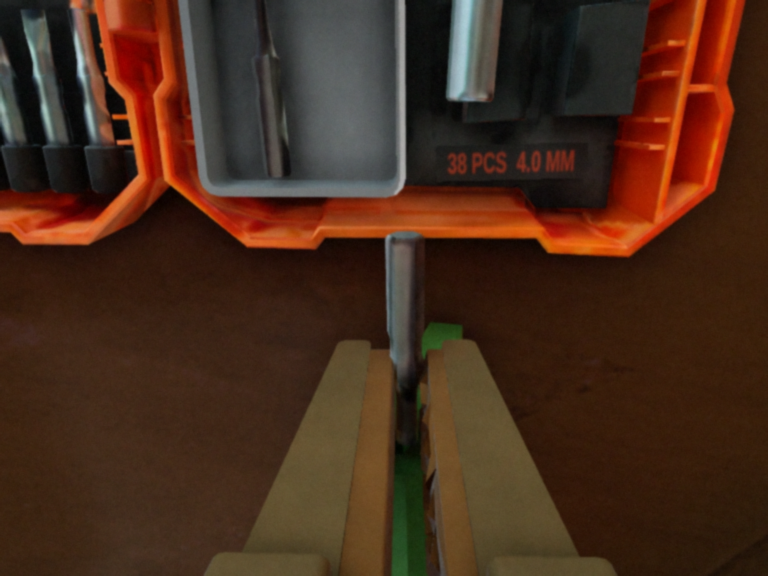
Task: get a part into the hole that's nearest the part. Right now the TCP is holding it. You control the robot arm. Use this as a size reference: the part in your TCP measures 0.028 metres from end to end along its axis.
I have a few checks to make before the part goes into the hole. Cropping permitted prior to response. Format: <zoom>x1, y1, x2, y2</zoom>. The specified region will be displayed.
<zoom>220, 220, 530, 530</zoom>
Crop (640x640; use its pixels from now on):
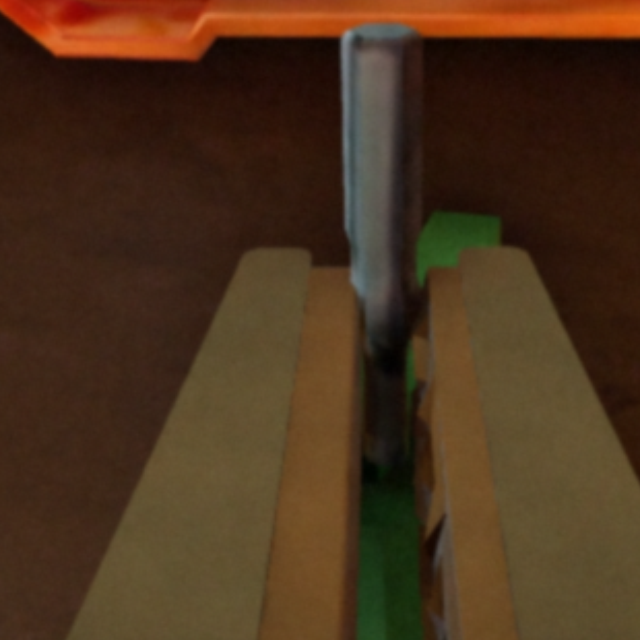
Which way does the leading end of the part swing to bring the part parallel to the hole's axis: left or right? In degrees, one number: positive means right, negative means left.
1
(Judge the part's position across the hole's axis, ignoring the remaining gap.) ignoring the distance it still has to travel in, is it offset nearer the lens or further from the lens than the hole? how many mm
nearer the lens, 3.0 mm
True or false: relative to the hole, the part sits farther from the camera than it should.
False
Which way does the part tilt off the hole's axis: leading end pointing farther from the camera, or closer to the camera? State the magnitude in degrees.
0 degrees
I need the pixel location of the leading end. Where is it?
(385, 455)
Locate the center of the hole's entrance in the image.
(355, 457)
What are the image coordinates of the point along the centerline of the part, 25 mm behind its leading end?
(382, 82)
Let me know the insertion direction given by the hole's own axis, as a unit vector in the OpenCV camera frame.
[0.04, 0.94, 0.34]
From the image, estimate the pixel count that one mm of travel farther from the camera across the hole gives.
9.4
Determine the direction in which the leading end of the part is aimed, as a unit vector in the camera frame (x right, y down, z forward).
[0.02, 0.94, 0.33]
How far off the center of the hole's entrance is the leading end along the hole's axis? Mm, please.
2.4 mm
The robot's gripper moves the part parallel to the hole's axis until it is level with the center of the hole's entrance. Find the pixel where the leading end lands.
(386, 486)
